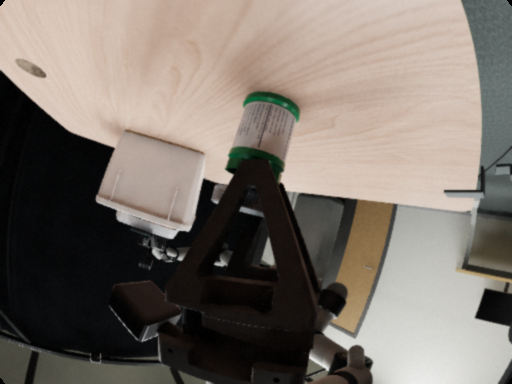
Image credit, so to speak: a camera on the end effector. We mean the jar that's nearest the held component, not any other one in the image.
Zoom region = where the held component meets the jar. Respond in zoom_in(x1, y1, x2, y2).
zoom_in(190, 140, 290, 240)
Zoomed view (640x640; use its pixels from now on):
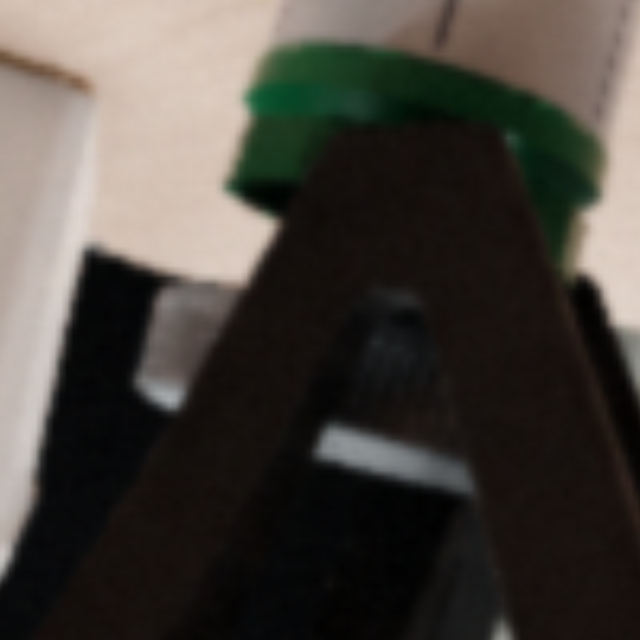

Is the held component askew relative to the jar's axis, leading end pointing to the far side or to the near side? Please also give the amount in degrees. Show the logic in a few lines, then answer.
If it were straight, the held component would be seen about 86° from end-on
It's seen about 82° from end-on
Its back end leans 86 - 82 = 4° to the near side, so its leading end points to the far side
Answer: Far side, 4°

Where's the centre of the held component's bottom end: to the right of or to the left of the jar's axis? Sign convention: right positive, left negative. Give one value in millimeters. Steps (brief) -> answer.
Leading end at [369, 354], jar at [397, 237]
Gap along the axis ≈ 11.9 mm
Pushed straight on, it lands at [404, 234]
Its miss has a component of 5.9 px right
Scale that way ≈ 10.42 px/mm
Offset = 5.9 / 10.42 = 0.6 mm
Answer: 0.6

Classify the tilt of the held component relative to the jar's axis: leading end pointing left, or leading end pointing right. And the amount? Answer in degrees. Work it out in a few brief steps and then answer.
Leading end at [369, 354]
10 mm back along its center line: [341, 457]
If it were straight, that would be at [340, 456]
The difference has a component of 1.1 px right
At about 10.7 px/mm, that's 1.1 / 10.7 = 0.1 mm
Its back end leans asin(0.1 / 10) = 1° that way, so its leading end points left
Answer: Left, 1°

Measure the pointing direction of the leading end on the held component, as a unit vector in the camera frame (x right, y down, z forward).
[0.26, -0.95, 0.17]
